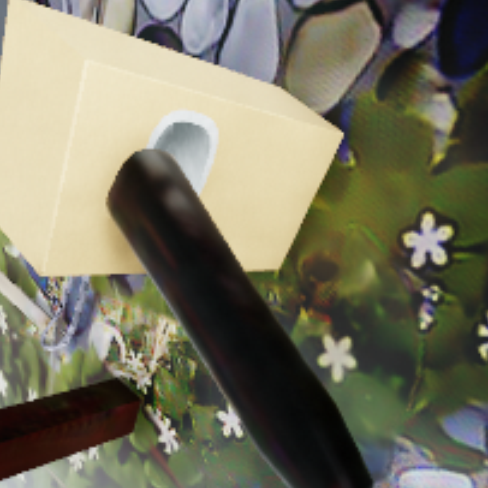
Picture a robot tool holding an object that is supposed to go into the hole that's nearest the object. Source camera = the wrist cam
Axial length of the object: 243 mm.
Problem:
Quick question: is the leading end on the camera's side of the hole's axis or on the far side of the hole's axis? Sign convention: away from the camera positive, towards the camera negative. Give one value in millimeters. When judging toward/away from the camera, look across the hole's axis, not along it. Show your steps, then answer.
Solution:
Leading end at (139, 182), hole at (177, 167)
Gap along the axis ≈ 3.3 mm
Pushed straight in, it lands at (133, 177)
Its miss has a component of 28.3 px towards the camera
Scale that way ≈ 2.29 px/mm
Offset = 28.3 / 2.29 = 12.4 mm
So: -12.4
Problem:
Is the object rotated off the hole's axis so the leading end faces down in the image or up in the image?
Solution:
Up
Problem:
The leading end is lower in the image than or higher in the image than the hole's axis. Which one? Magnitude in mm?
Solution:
Lower, 12.5 mm
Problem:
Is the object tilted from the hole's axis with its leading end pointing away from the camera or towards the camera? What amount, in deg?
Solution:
Towards, 4°
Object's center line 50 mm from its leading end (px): (210, 294)
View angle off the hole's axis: 45°
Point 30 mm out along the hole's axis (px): (228, 213)
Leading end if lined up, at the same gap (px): (182, 172)
